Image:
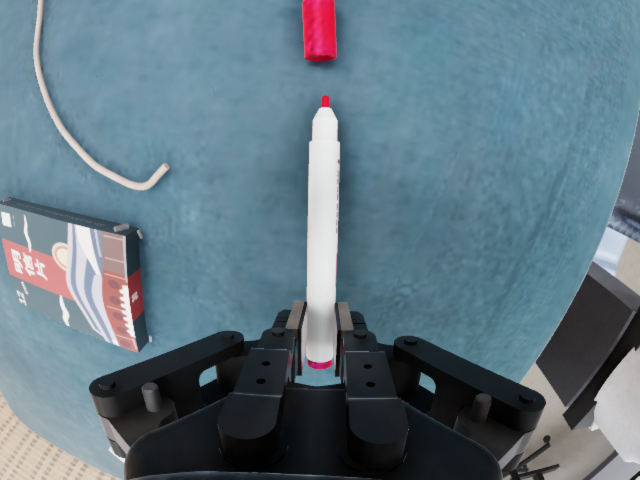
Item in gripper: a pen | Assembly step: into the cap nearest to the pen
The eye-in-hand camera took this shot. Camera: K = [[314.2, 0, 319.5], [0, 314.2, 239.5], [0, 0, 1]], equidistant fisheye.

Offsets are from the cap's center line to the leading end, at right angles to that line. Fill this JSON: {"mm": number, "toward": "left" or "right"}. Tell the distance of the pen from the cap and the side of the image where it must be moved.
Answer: {"mm": 1.6, "toward": "left"}

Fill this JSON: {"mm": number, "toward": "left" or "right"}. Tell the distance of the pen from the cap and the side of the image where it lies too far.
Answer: {"mm": 1.6, "toward": "right"}

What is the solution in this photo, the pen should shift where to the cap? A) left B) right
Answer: A

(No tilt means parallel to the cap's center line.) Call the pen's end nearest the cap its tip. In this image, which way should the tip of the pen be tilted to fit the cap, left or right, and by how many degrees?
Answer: Left, 3 degrees

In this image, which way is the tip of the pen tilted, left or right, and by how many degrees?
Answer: Right, 3 degrees

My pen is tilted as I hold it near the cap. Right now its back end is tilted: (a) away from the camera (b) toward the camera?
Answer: b

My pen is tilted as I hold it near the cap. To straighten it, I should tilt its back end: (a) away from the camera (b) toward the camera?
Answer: a

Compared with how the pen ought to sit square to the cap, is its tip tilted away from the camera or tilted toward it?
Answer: Away from the camera
